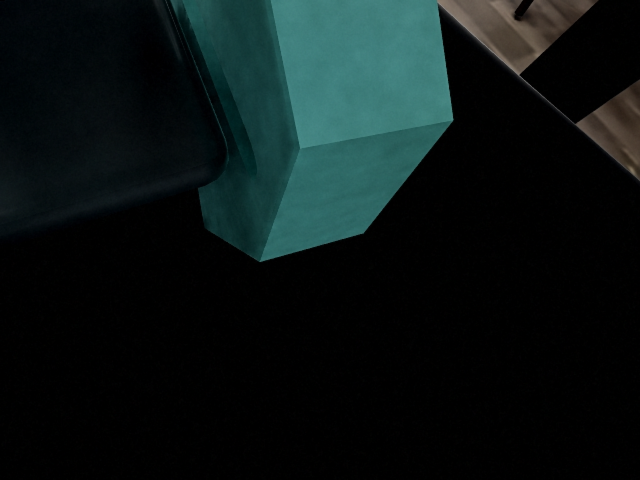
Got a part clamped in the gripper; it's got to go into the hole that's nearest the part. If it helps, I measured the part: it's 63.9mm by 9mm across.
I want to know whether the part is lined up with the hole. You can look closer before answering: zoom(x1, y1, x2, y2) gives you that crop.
zoom(0, 0, 360, 360)
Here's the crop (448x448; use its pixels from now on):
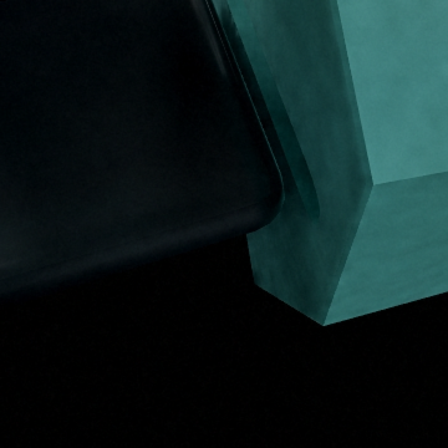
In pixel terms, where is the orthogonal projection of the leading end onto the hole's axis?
x=251, y=79
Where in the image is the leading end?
x=244, y=83
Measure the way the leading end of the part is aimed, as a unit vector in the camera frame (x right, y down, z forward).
[0.92, -0.33, 0.22]
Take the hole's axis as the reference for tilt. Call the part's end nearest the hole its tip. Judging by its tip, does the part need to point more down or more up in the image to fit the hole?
down
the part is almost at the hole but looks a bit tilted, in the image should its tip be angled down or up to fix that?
its tip should be angled down.
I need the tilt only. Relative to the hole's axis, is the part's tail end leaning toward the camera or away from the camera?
away
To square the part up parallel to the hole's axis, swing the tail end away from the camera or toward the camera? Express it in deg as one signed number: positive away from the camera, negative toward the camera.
-6
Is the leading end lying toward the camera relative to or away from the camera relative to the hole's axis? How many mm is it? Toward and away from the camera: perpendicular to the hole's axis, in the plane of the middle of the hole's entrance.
away, 7.5 mm
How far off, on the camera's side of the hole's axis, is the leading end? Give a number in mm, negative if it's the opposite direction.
-7.5
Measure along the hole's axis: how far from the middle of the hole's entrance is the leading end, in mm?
2.5 mm
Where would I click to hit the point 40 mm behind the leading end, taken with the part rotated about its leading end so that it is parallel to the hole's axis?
x=16, y=106
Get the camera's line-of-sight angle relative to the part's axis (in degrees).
85 degrees
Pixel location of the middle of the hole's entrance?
x=264, y=77
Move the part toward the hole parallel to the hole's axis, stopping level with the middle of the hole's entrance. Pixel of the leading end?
x=256, y=81
